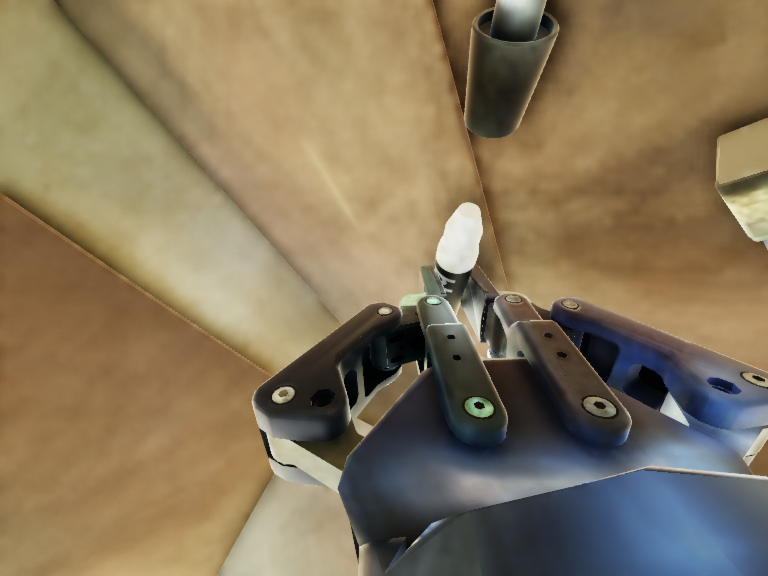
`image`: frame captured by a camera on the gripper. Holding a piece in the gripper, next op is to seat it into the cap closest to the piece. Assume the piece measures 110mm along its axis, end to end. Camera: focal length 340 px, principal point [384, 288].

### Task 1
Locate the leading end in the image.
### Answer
[469, 210]

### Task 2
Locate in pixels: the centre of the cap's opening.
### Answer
[491, 120]

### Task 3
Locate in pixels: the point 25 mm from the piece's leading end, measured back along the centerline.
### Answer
[457, 252]

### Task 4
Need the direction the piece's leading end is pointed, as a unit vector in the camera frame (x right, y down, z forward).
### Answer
[-0.01, -0.52, -0.86]

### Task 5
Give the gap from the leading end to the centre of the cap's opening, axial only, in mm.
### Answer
33.2

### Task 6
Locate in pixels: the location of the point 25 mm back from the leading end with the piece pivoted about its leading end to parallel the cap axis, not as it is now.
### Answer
[459, 251]

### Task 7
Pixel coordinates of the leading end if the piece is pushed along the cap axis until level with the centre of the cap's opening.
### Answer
[489, 126]

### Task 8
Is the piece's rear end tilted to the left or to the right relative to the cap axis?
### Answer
left

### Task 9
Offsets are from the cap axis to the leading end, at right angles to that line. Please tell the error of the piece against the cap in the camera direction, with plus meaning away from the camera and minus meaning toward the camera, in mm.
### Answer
-2.9 mm

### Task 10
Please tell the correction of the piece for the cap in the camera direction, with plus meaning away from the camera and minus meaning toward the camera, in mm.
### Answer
+2.9 mm

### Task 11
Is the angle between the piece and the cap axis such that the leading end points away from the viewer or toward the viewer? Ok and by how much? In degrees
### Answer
1° away

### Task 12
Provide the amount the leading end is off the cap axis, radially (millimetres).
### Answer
2.9
